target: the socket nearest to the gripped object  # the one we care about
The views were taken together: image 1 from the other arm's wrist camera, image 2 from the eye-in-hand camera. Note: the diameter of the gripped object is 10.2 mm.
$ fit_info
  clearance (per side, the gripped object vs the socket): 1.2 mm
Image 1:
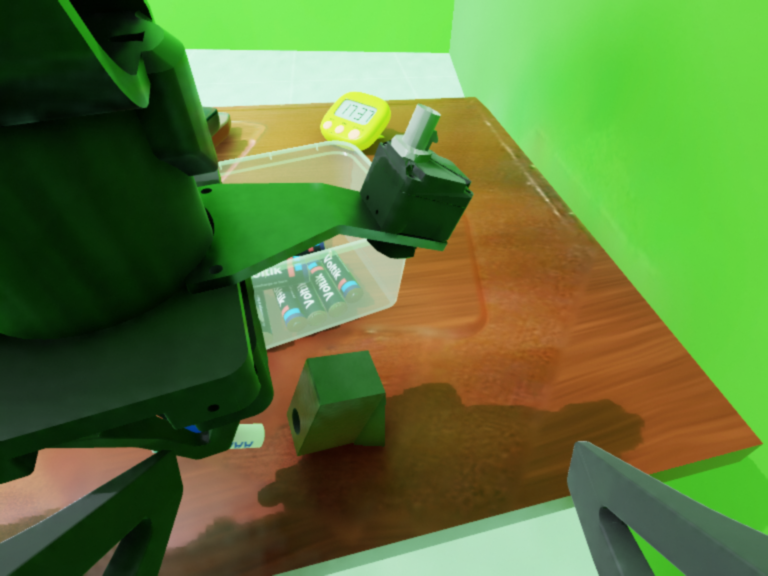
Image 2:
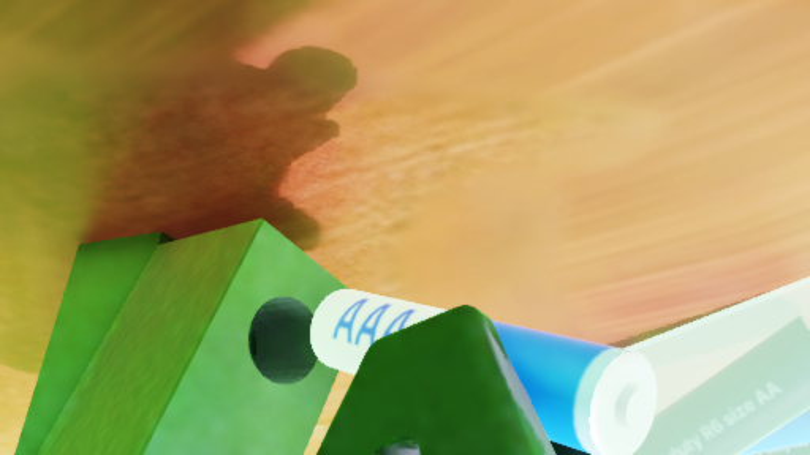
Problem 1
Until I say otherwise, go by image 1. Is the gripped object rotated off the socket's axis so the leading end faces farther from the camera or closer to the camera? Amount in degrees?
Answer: 9.6 degrees farther
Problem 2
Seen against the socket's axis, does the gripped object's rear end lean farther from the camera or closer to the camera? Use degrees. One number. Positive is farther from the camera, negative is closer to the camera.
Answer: -9.6
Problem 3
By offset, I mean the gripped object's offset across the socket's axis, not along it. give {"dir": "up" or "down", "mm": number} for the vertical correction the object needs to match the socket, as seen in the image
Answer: {"dir": "up", "mm": 3}
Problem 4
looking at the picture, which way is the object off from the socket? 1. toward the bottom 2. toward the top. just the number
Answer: 1
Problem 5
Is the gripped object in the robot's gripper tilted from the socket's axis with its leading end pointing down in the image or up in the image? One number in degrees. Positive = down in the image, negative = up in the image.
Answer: 9.4
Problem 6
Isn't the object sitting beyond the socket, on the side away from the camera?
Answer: No
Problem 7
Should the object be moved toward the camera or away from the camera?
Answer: away from the camera
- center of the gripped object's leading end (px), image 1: (261, 435)
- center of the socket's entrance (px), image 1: (296, 421)
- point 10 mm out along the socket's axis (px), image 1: (275, 425)
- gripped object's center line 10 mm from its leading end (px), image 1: (239, 436)
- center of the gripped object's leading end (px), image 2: (341, 327)
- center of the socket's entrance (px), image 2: (285, 340)
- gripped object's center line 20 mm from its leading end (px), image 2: (447, 357)
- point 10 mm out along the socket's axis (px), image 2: (328, 336)
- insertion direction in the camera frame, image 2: [-0.69, 0.14, 0.71]
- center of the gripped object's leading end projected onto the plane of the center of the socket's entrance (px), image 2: (261, 336)
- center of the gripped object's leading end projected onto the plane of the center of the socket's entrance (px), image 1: (298, 427)
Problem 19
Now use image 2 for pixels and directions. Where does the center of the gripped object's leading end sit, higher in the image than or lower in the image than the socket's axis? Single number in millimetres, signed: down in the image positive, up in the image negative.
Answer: -1
